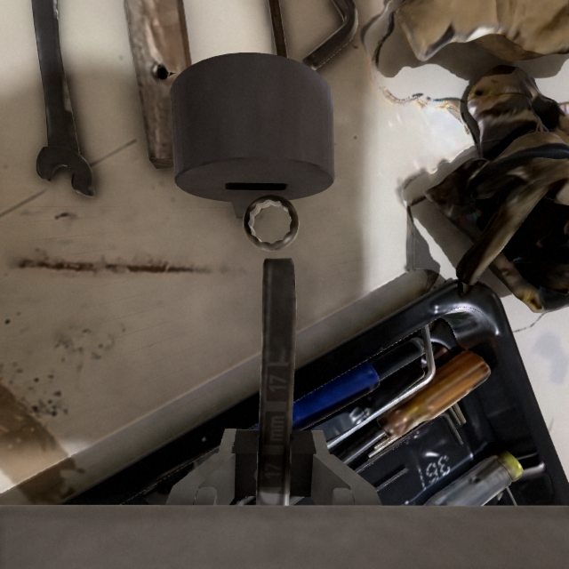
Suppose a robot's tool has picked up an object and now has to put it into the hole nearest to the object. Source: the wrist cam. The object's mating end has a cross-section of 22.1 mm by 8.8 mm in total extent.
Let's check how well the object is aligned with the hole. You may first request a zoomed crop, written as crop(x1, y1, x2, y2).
crop(130, 140, 440, 450)
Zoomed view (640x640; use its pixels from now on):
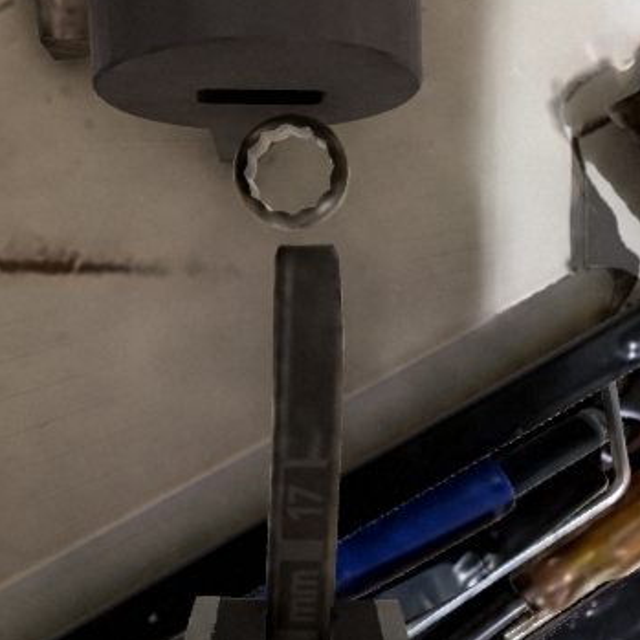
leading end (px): (293, 116)
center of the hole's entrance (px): (262, 97)
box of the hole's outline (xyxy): [196, 88, 330, 105]
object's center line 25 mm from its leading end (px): (290, 245)
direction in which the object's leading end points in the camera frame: [0.03, -1.00, -0.05]
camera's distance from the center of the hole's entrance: 11.8 cm
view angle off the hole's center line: 75.3°
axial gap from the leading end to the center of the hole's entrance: 3 mm
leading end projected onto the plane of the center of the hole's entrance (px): (292, 102)
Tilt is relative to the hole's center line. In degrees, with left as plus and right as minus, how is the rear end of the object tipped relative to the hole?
+3.6°
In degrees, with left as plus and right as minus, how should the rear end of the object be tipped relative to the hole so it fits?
-3.6°
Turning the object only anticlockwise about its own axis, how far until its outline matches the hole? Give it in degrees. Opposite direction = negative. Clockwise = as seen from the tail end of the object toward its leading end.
-16.4
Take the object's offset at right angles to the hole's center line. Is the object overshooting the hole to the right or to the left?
right
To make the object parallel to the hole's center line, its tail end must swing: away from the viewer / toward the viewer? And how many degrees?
away, 1.1°
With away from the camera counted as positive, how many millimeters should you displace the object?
-4 mm
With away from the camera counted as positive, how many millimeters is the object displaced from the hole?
4 mm
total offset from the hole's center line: 7 mm
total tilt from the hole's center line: 3.7°
